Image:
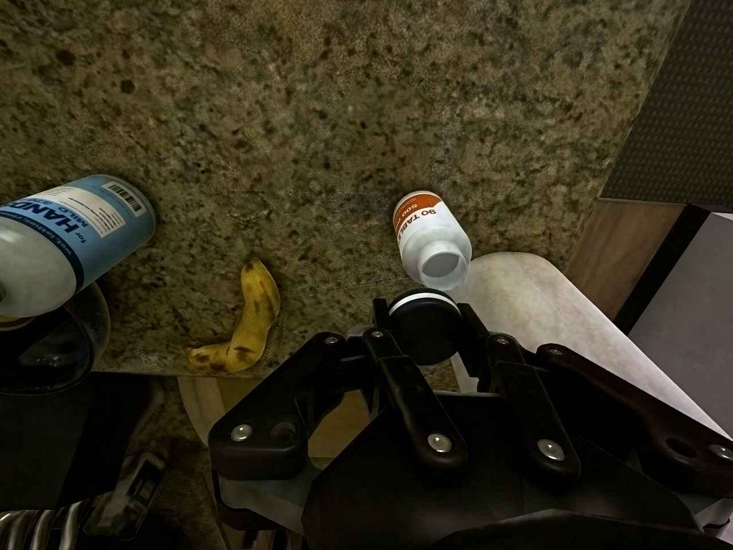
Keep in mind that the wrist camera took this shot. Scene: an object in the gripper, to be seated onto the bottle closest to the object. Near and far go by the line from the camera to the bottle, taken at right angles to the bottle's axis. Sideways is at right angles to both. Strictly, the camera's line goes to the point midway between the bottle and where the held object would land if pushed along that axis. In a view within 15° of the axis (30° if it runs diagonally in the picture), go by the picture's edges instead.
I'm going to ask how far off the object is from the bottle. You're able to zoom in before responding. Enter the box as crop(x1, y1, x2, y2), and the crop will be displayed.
crop(310, 220, 500, 410)
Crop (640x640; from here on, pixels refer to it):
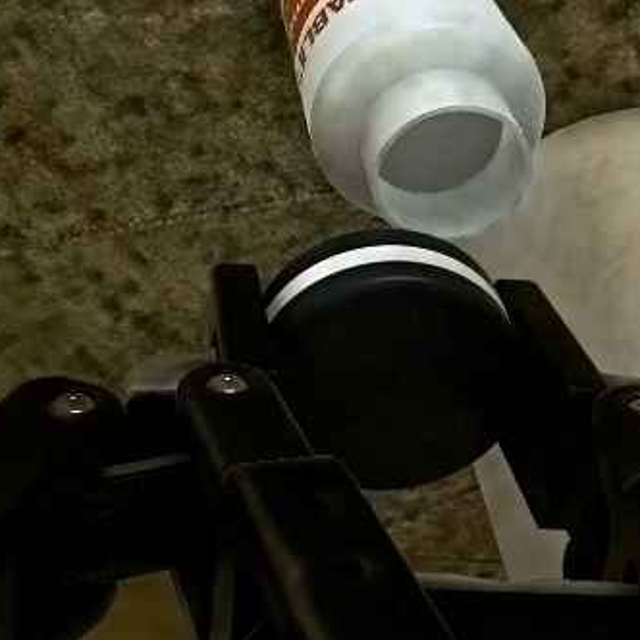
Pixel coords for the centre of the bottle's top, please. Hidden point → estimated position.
(451, 176)
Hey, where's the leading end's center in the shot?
(376, 335)
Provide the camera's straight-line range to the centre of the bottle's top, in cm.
21.4 cm
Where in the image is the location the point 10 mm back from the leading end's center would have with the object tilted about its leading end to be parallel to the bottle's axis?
(386, 378)
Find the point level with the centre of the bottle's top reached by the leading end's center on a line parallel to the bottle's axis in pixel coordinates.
(336, 179)
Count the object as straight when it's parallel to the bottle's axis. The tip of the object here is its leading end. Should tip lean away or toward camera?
toward
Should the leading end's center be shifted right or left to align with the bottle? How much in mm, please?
right, 21 mm
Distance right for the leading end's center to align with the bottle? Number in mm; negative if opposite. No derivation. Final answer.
+21
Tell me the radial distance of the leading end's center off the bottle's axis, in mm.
23 mm
